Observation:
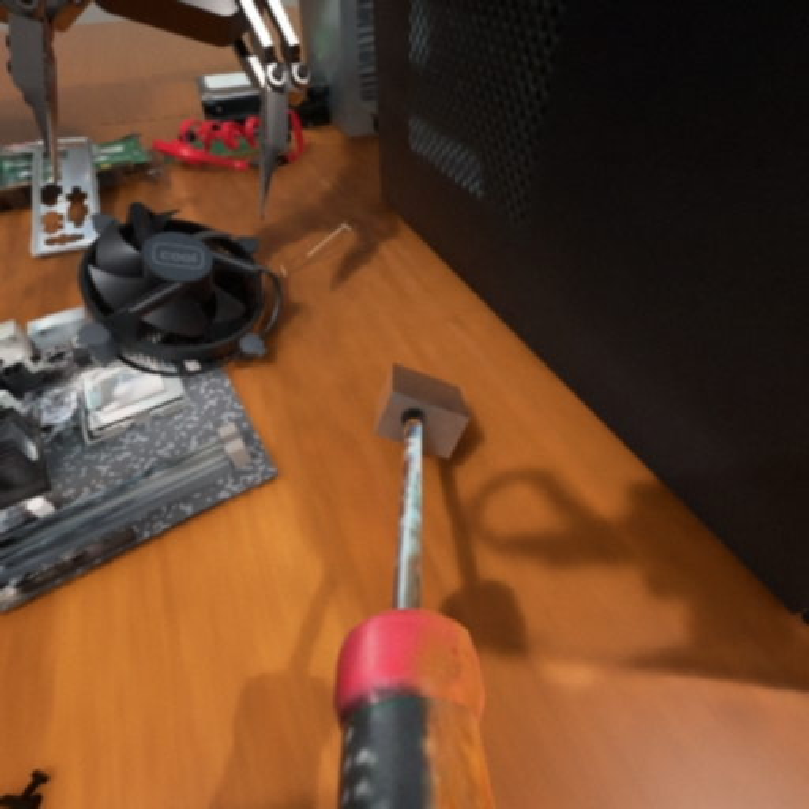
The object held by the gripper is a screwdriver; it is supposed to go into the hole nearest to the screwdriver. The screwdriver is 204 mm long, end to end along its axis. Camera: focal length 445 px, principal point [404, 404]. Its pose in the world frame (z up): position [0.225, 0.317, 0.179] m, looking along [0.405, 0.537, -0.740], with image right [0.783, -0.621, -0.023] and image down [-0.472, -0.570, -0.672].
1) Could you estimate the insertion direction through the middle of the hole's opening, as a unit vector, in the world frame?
[0.55, 0.74, -0.39]
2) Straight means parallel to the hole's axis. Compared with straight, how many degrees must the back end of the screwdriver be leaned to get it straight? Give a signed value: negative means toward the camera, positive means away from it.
-5°
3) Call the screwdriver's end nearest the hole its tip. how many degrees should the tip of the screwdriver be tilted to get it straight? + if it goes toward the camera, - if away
-5°
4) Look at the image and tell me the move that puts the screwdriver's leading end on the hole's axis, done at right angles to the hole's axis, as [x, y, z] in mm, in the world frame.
[0.2, 0.0, 0.3]
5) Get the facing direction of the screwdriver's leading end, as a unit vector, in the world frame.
[0.58, 0.75, -0.31]
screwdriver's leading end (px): [413, 423]
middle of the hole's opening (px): [413, 418]
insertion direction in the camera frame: [-0.02, -0.42, 0.91]
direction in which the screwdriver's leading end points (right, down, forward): [-0.01, -0.49, 0.87]
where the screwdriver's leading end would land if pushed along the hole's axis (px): [413, 419]
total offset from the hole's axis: 0 mm
